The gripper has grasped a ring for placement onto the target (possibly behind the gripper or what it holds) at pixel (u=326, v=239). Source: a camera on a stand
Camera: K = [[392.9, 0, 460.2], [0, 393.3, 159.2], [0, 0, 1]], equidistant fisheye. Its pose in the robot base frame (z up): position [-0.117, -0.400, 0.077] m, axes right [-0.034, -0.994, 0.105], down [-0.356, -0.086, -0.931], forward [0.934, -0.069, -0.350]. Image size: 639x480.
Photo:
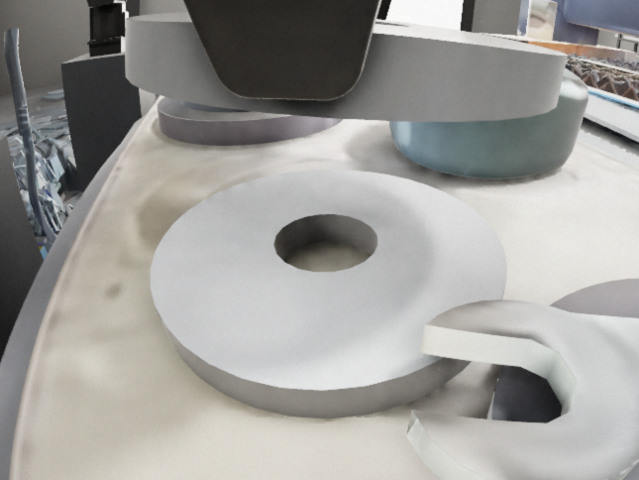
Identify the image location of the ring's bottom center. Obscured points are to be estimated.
(343, 62)
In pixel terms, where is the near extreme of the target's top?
(336, 391)
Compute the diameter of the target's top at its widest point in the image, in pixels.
356 px
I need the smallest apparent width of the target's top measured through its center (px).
218 px
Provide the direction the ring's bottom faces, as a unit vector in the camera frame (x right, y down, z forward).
[-0.16, 0.93, 0.33]
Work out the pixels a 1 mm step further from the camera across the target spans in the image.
2.6
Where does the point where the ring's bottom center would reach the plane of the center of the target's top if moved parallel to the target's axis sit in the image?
(343, 237)
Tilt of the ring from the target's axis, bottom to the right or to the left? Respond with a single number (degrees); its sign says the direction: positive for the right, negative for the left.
-3
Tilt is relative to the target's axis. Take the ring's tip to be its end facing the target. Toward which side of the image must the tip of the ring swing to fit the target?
Right
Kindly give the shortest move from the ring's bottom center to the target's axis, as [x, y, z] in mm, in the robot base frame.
[-1.8, 3.4, 0.0]
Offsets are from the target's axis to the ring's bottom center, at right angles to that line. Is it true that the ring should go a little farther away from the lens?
No
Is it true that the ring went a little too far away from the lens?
Yes
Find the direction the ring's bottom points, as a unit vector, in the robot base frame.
[-0.01, 0.05, -1.00]
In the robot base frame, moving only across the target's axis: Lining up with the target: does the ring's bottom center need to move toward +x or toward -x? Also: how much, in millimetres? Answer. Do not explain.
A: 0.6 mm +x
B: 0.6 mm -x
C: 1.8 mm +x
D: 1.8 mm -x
D
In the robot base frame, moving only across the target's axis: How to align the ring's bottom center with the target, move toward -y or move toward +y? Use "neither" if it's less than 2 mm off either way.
+y
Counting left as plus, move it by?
3.7 mm
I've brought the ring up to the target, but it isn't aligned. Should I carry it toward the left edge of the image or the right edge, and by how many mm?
The left edge, 3.7 mm
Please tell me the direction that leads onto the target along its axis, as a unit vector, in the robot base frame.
[0.00, 0.00, -1.00]
